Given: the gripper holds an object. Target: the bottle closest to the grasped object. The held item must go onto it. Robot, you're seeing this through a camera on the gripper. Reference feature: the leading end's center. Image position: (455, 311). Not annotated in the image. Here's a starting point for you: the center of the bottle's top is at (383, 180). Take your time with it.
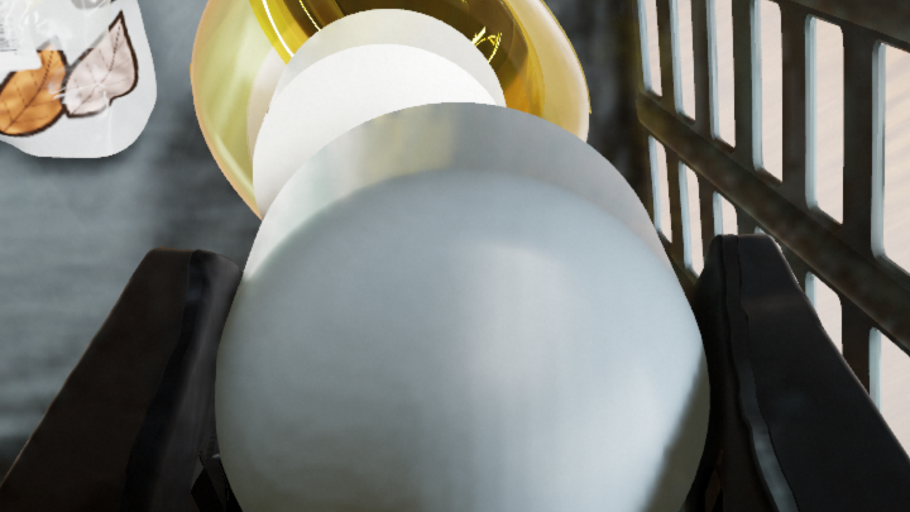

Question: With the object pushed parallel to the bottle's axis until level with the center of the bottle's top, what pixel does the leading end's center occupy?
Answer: (447, 198)

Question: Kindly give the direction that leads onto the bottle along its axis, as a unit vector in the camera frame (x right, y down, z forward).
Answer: [0.01, -0.36, 0.93]

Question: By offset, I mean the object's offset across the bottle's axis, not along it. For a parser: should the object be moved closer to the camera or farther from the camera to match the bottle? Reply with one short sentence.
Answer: It should be moved closer to the camera.

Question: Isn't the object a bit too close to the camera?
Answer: No

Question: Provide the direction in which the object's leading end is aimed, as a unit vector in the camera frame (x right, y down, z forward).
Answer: [0.02, -0.36, 0.93]

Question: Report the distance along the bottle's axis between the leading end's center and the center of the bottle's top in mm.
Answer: Hard to tell from nearly end-on: about 24 to 38 mm. A side view would help.

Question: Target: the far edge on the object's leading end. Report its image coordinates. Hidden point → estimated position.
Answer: (450, 498)

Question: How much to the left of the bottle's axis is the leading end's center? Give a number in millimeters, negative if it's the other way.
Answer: -7

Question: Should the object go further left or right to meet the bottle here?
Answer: left

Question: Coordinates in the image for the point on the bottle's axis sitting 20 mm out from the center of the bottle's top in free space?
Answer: (377, 237)

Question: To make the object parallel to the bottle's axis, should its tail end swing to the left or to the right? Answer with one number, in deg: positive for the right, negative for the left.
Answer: 1

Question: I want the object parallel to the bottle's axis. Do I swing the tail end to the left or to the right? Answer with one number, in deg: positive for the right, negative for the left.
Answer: 1

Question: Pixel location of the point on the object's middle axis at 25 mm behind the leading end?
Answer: (461, 448)
